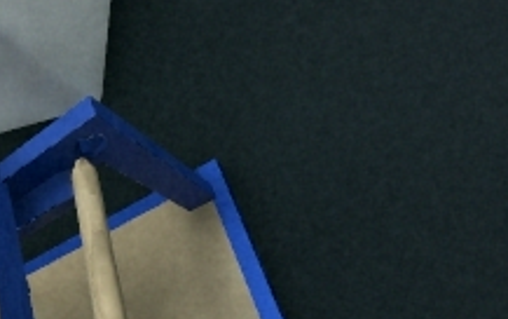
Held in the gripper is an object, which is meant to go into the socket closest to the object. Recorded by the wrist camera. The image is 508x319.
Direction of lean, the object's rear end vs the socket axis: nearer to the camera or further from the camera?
nearer

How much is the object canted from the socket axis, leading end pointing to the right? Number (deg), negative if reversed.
+4

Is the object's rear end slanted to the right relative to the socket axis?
no

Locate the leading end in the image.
(81, 161)

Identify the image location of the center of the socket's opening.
(89, 145)

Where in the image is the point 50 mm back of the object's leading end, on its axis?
(105, 291)

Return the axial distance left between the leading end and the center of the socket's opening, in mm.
3.2 mm

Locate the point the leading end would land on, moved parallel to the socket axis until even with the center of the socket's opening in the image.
(79, 153)
